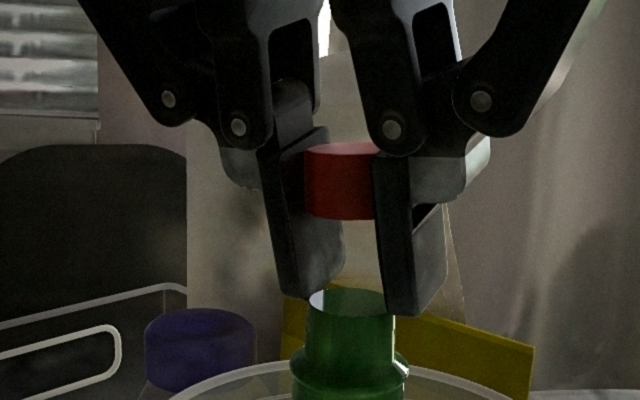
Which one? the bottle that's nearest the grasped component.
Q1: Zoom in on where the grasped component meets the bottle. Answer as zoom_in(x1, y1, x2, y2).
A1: zoom_in(250, 130, 480, 360)
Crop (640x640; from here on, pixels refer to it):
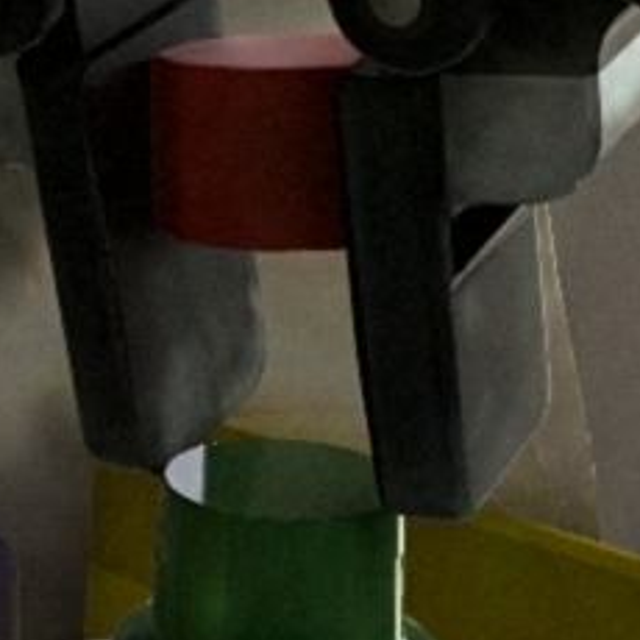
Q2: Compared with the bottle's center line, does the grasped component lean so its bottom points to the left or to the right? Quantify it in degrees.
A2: right, 5°
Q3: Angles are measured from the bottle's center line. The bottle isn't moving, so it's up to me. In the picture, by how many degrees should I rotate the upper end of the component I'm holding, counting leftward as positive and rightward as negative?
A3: -5°
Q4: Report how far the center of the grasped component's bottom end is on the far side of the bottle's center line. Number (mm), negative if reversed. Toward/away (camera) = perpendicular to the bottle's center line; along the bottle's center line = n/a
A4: 3.1
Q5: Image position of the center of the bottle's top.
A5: (284, 476)
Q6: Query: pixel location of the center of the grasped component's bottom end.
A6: (299, 222)
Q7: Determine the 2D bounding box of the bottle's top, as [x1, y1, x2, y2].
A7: [162, 437, 407, 521]
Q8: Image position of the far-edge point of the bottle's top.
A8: (286, 437)
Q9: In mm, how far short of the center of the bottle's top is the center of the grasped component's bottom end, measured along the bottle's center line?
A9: 21.0 mm
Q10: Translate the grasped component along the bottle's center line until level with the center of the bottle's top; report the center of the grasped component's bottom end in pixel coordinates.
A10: (286, 464)
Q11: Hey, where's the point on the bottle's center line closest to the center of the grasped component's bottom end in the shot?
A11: (298, 230)
